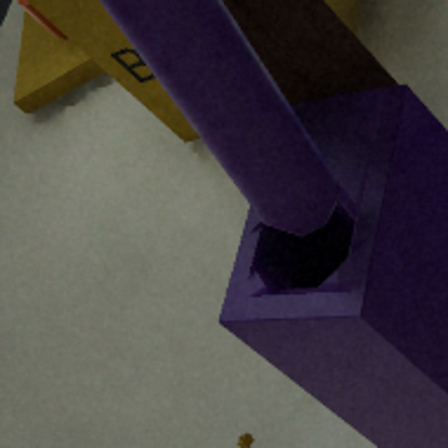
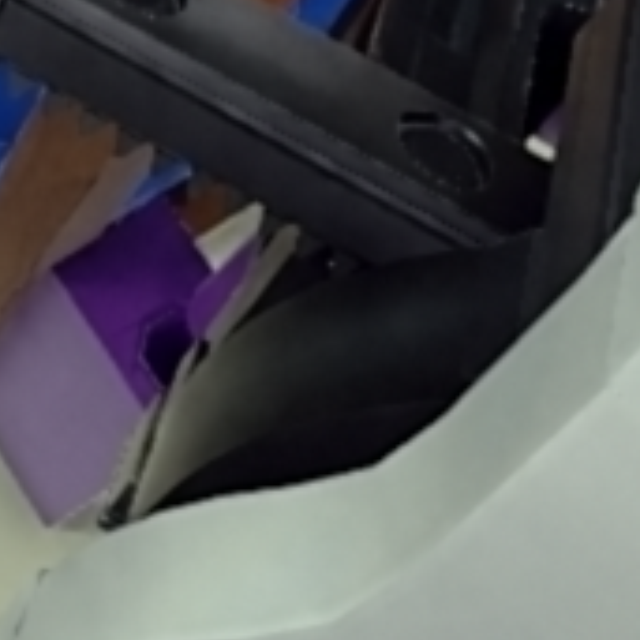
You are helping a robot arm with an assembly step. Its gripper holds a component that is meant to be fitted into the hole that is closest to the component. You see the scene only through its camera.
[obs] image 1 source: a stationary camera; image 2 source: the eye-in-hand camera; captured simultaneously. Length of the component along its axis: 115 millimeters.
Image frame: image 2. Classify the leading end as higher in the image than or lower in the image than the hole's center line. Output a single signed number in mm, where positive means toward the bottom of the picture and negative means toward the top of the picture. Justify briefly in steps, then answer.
Leading end at (212, 325), hole at (186, 349)
Gap along the axis ≈ 4.8 mm
Pushed straight in, it lands at (203, 333)
Its miss has a component of 17.0 px toward the top of the picture
Scale that way ≈ 7.2 px/mm
Offset = 17.0 / 7.2 = 2.4 mm
=> -2.4
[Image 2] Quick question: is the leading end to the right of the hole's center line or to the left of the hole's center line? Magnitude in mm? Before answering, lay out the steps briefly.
Leading end at (212, 325), hole at (186, 349)
Gap along the axis ≈ 4.8 mm
Pushed straight in, it lands at (203, 333)
Its miss has a component of 17.3 px to the right
Scale that way ≈ 7.1 px/mm
Offset = 17.3 / 7.1 = 2.4 mm
=> right, 2.4 mm
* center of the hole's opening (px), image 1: (305, 237)
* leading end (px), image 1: (307, 209)
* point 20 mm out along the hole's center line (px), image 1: (204, 146)
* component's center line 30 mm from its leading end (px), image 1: (189, 39)
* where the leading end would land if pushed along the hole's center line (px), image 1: (329, 230)
